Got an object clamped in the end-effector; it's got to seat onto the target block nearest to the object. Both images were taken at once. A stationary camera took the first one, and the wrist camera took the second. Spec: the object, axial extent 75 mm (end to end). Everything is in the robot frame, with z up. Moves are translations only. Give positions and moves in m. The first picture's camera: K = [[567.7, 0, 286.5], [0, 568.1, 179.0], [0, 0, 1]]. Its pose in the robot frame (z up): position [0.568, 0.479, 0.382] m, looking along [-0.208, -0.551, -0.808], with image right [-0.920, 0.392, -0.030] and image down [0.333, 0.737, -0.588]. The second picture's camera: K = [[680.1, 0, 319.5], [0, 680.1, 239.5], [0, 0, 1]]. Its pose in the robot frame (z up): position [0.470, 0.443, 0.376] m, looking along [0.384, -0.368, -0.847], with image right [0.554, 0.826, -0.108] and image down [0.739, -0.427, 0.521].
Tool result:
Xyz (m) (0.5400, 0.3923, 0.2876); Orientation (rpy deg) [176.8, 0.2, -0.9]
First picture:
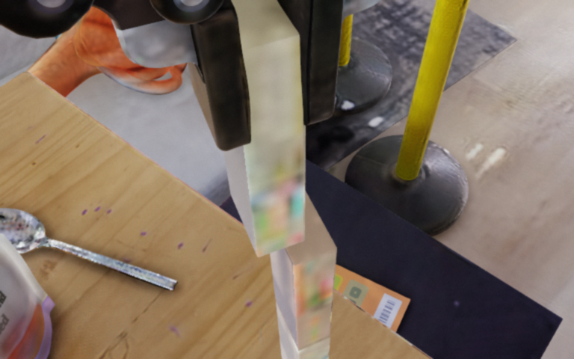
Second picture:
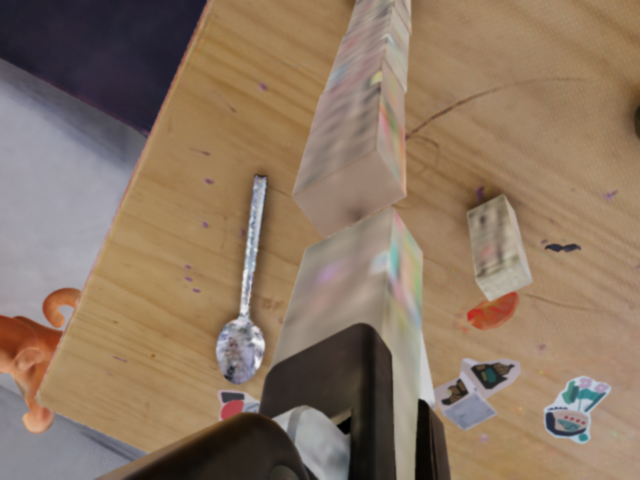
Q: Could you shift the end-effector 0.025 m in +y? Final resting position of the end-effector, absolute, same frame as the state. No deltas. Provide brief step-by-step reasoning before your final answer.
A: Now at (0.5400, 0.3923, 0.2876)
Move by (0.0000, 0.0250, 0.0000)
x: 0.5400 + 0.0000 = 0.5400
y: 0.3923 + 0.0250 = 0.4173
z: 0.2876 + 0.0000 = 0.2876
Answer: (0.5400, 0.4173, 0.2876)
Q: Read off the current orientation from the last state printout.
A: [176.8, 0.2, -0.9]
